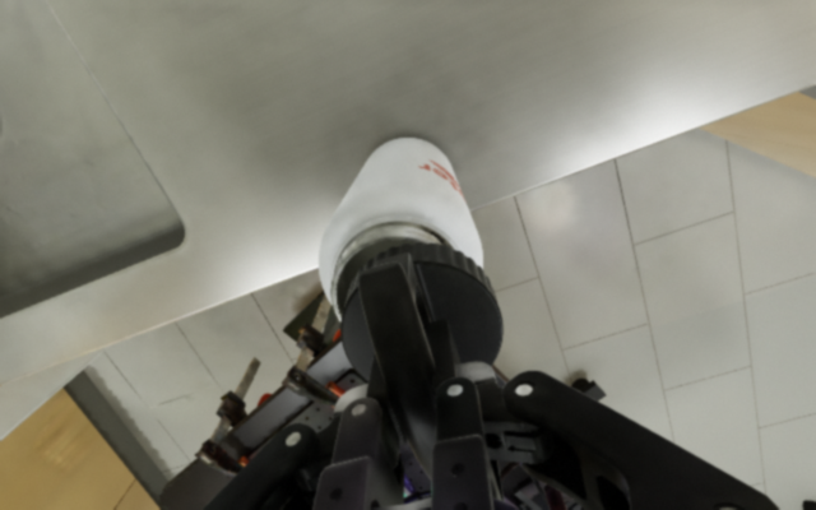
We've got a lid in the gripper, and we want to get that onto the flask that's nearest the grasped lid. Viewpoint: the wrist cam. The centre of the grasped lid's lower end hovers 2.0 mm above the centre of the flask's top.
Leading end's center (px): (421, 310)
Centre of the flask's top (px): (397, 298)
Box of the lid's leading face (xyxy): [347, 241, 495, 370]
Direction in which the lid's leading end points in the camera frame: [0.05, -0.38, 0.92]
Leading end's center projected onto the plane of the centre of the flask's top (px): (421, 308)
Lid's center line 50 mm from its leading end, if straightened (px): (422, 380)
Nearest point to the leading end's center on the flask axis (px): (397, 300)

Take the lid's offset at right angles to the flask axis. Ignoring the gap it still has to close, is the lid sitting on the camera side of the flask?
No

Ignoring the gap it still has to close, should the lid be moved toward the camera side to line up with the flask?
Yes

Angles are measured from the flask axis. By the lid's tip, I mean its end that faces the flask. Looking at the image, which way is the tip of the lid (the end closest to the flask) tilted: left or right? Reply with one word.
right

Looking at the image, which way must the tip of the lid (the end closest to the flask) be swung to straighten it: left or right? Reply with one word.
left

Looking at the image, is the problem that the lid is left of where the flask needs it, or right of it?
It's right of it.
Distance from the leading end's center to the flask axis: 12.0 mm
